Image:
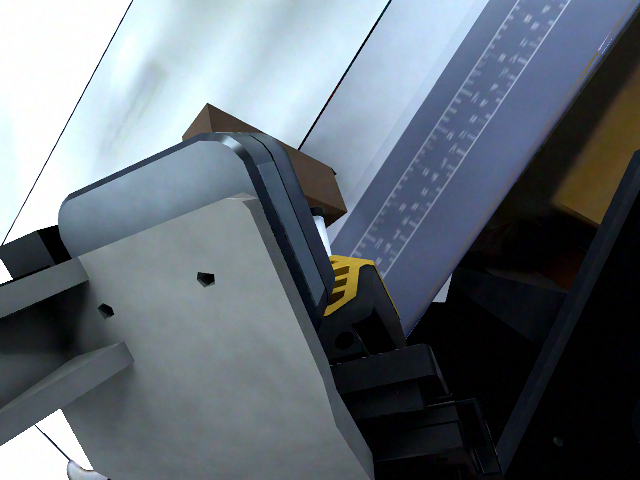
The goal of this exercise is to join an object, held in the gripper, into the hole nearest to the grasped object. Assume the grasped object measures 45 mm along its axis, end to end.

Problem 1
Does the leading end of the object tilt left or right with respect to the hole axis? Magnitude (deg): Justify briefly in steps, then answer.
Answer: Leading end at [315, 220]
10 mm back along its center line: [318, 236]
If it were straight, that would be at [320, 235]
The difference has a component of 2.1 px left
At about 1.95 px/mm, that's 2.1 / 1.95 = 1.1 mm
Its tail end leans asin(1.1 / 10) = 6° that way, so its leading end points right
Final answer: right, 6°

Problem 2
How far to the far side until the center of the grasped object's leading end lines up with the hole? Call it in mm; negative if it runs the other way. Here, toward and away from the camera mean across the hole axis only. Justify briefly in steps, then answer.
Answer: Leading end at [315, 220], hole at [313, 213]
Gap along the axis ≈ 1.6 mm
Pushed straight in, it lands at [314, 217]
Its miss has a component of 4.6 px to the far side
Scale that way ≈ 1.04 px/mm
Offset = 4.6 / 1.04 = 4.4 mm
Final answer: -4.4

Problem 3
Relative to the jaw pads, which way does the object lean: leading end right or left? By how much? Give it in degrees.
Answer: Unclear from this view: probably between 29° left and 6° right. I'd look again from closer, or from another side.

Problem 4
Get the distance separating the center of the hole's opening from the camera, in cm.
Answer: 18.5 cm

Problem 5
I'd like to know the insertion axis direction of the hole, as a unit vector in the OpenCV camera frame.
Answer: [-0.26, -0.84, 0.48]
